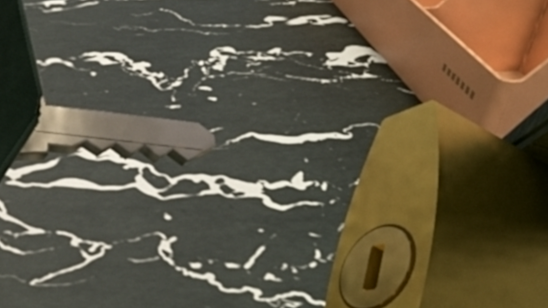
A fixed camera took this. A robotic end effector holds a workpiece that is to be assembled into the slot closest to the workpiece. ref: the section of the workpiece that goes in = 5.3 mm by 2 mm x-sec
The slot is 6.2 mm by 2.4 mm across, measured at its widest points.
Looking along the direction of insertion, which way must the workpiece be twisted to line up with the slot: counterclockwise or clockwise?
clockwise

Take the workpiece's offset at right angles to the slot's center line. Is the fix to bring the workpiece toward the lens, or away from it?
Away from the lens, 0.9 mm.

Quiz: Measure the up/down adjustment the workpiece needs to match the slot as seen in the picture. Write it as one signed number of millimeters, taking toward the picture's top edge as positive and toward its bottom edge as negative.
-4.3 mm

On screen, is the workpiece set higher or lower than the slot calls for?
higher

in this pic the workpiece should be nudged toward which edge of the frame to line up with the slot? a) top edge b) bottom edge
b

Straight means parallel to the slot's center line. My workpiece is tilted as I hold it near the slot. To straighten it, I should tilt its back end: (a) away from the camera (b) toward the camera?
a

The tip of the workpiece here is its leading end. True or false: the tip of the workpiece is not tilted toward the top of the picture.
False

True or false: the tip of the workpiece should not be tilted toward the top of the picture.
True

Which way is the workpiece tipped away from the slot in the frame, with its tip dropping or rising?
rising
